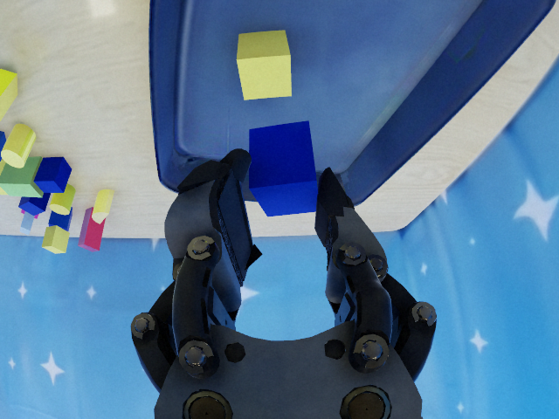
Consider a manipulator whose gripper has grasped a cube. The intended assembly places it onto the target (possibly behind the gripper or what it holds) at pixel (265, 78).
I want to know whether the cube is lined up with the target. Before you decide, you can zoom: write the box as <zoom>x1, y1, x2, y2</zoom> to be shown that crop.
<zoom>170, 40, 390, 260</zoom>
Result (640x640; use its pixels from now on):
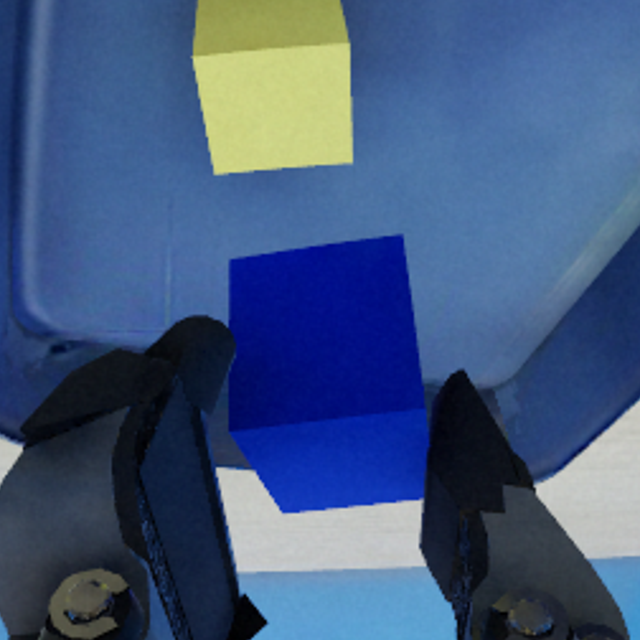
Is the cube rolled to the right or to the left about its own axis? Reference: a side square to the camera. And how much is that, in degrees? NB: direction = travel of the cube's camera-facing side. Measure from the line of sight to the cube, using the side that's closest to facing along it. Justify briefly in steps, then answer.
Across its leading end, its midline runs from [256, 319] to [411, 298]
Square to the camera, that would run from [254, 314] to [411, 303]
So it's rolled about 7° to the left
=> Left, 7°
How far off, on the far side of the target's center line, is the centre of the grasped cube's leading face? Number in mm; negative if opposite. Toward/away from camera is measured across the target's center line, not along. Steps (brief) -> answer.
Leading end at [332, 308], target at [277, 112]
Gap along the axis ≈ 35.8 mm
Pushed straight on, it lands at [320, 175]
Its miss has a component of 66.5 px further from the camera
Scale that way ≈ 3.97 px/mm
Offset = 66.5 / 3.97 = 16.8 mm
=> 16.8
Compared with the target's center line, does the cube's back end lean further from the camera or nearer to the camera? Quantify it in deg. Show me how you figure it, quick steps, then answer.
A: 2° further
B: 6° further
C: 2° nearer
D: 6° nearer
If it were straight, the cube would be seen about 50° from end-on
It's seen about 56° from end-on
Its back end leans 56 - 50 = 6° further from the camera, so its leading end points nearer to the camera
=> B
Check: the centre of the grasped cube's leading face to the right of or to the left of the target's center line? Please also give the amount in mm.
Right, 7.3 mm
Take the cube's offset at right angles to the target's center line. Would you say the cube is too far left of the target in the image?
No
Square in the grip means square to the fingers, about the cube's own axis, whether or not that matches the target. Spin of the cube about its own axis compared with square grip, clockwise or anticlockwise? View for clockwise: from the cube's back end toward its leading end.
Anticlockwise
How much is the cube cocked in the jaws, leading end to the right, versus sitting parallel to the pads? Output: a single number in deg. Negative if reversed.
-1
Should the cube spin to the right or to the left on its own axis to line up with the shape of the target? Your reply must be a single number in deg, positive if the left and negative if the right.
-8
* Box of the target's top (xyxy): [191, 43, 353, 175]
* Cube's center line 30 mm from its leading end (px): [344, 469]
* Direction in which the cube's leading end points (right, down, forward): [-0.05, -0.93, 0.36]
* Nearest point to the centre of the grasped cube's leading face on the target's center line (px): [283, 243]
